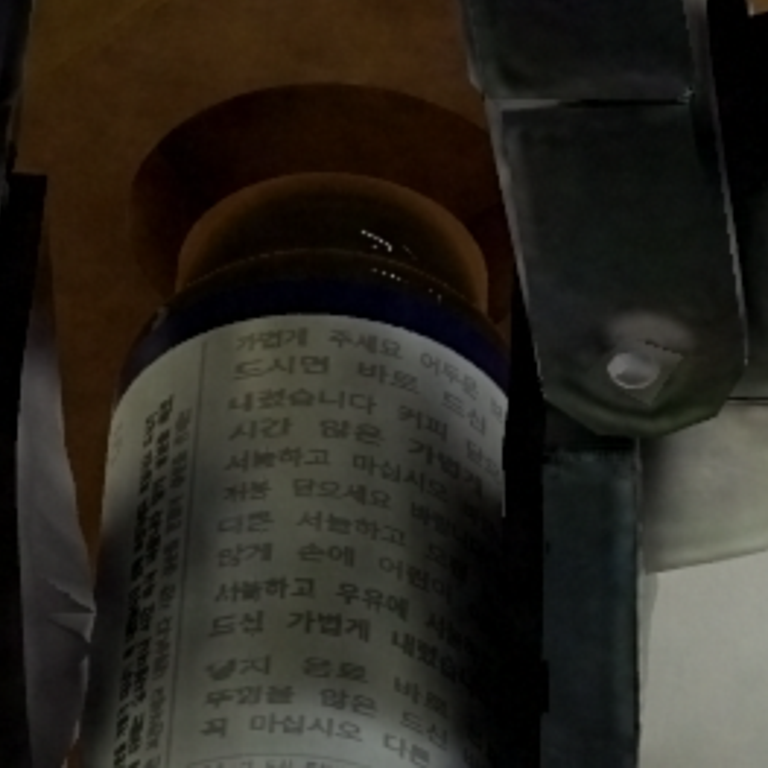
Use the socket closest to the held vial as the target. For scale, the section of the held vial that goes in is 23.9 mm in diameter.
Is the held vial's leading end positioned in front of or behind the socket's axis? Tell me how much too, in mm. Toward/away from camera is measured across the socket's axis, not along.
In front, 0.6 mm
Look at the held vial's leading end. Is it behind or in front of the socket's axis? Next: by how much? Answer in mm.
In front, 0.6 mm
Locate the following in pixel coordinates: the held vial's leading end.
(332, 278)
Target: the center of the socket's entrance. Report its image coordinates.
(337, 227)
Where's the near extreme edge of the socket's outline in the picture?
(349, 83)
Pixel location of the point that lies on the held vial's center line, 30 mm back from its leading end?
(303, 667)
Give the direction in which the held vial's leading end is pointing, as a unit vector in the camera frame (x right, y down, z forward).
[-0.02, -0.70, 0.71]
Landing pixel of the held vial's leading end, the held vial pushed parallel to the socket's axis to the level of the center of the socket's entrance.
(337, 220)
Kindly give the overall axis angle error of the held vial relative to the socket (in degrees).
1°
